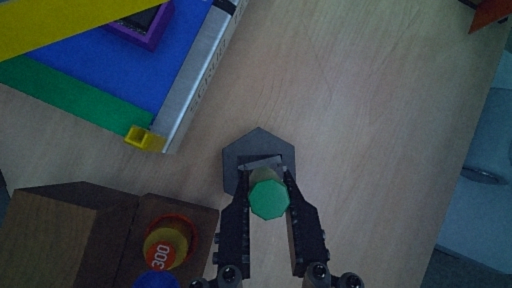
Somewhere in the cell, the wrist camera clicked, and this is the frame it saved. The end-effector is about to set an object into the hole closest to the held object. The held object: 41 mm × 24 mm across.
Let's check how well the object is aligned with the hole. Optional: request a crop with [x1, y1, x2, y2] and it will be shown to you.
[200, 100, 350, 250]
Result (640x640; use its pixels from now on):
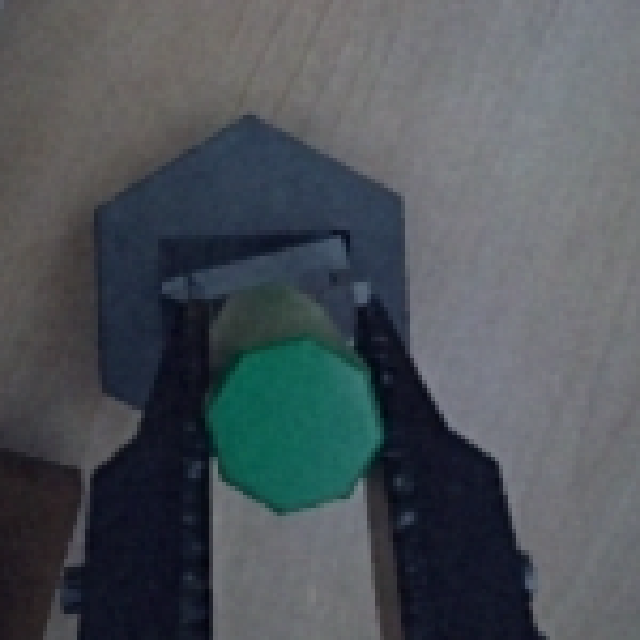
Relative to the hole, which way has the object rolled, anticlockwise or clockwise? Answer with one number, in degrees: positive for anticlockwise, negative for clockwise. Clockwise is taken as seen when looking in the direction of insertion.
12
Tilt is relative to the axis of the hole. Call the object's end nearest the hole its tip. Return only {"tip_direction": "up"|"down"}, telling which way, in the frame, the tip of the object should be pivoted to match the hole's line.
{"tip_direction": "down"}
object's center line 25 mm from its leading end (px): x=267, y=325
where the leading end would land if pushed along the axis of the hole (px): x=259, y=309
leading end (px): x=262, y=310
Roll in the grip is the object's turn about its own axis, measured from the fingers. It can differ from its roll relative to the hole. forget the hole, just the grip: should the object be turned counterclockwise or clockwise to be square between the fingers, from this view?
clockwise
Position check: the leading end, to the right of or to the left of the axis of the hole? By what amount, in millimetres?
right, 0.5 mm
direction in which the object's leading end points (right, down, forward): [-0.02, -0.01, 1.00]
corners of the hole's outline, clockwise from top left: x=158, y=237, x=349, y=230, x=354, y=346, x=162, y=356
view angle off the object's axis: 7°
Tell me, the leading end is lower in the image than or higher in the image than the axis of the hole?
lower
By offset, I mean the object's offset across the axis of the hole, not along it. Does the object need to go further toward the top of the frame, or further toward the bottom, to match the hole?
Further toward the top
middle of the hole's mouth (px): x=257, y=292
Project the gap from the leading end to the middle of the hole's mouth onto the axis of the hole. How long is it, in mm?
Hard to tell when looking along the axis: roughly 0 to 17 mm. A side view would help.
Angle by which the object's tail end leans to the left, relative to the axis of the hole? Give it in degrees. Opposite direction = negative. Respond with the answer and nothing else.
7
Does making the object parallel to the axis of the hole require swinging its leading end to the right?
no
